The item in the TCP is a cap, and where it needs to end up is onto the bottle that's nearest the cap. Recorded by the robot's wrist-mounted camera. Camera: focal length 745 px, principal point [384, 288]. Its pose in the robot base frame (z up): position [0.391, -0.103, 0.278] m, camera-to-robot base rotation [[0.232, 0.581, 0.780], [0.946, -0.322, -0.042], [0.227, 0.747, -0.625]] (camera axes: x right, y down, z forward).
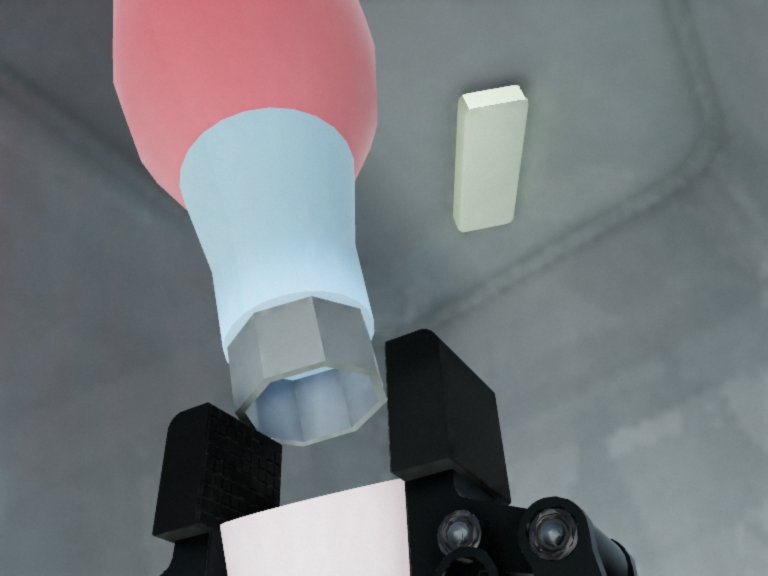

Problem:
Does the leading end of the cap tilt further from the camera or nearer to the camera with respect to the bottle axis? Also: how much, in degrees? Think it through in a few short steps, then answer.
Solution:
If it were straight, the cap would be seen about 66° from end-on
It's seen about 88° from end-on
Its rear end leans 88 - 66 = 22° further from the camera, so its leading end points nearer to the camera
=> nearer, 22°
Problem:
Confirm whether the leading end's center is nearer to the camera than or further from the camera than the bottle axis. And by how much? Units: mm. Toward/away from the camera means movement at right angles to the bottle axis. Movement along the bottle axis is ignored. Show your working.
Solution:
Leading end at [332, 498], bottle at [313, 406]
Gap along the axis ≈ 19.6 mm
Pushed straight on, it lands at [308, 379]
Its miss has a component of 27.8 px nearer to the camera
Scale that way ≈ 3.45 px/mm
Offset = 27.8 / 3.45 = 8.1 mm
=> nearer, 8.1 mm
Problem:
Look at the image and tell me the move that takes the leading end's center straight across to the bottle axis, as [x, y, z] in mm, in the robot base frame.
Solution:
[7.9, -1.7, 0.0]
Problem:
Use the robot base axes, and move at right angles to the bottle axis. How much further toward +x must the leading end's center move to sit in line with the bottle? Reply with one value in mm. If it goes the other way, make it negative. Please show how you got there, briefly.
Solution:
Move to the right ≈ 0.0 mm, along [0.21, 0.98, 0.00]
Move further from the camera ≈ 8.1 mm, along [0.98, -0.21, 0.00]
x: 0.0 × 0.21 + 8.1 × 0.98 = 7.9 mm
=> +7.9
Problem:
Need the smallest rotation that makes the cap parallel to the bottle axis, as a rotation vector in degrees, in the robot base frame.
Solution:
[-4, -22, 0]
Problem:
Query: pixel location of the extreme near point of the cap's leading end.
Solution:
[331, 493]
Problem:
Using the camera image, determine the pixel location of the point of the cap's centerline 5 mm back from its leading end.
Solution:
[339, 536]
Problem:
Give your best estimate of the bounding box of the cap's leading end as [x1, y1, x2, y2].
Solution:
[219, 472, 439, 525]
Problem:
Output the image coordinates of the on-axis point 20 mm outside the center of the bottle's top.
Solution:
[336, 524]
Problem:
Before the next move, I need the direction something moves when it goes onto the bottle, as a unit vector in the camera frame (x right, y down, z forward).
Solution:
[-0.23, -0.75, 0.62]
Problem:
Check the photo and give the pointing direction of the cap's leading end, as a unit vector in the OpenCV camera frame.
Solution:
[-0.23, -0.93, 0.29]
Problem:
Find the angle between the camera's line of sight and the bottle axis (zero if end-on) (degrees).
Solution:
59°
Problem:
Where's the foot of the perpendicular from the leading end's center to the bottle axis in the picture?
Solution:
[336, 522]
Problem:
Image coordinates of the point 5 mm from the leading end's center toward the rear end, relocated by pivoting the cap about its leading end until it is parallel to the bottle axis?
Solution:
[339, 534]
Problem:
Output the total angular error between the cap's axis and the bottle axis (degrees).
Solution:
22°
